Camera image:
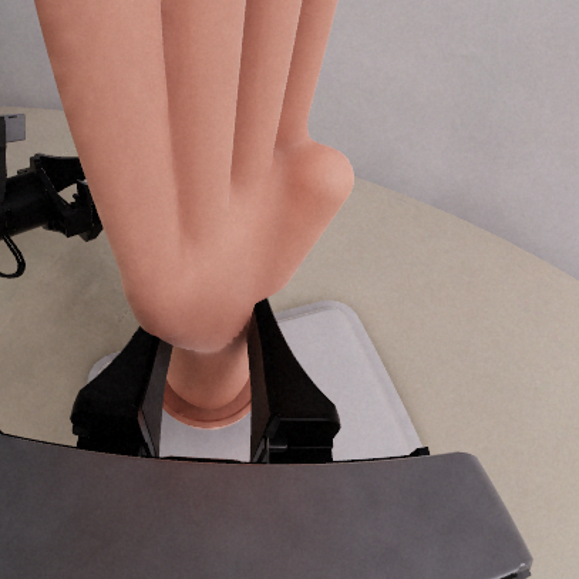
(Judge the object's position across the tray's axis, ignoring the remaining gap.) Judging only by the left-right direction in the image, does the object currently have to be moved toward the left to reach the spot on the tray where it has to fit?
No
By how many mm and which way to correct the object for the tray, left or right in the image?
14 mm right
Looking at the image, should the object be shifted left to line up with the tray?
No
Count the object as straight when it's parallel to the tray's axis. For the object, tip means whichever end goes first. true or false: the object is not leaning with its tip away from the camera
false
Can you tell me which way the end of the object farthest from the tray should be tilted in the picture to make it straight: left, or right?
Left
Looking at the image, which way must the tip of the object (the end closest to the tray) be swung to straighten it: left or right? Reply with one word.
right
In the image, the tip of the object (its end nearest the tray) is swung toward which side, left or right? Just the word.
left
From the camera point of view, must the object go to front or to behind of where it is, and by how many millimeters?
To front, 21 mm
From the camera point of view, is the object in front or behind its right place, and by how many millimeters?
Behind, 21 mm
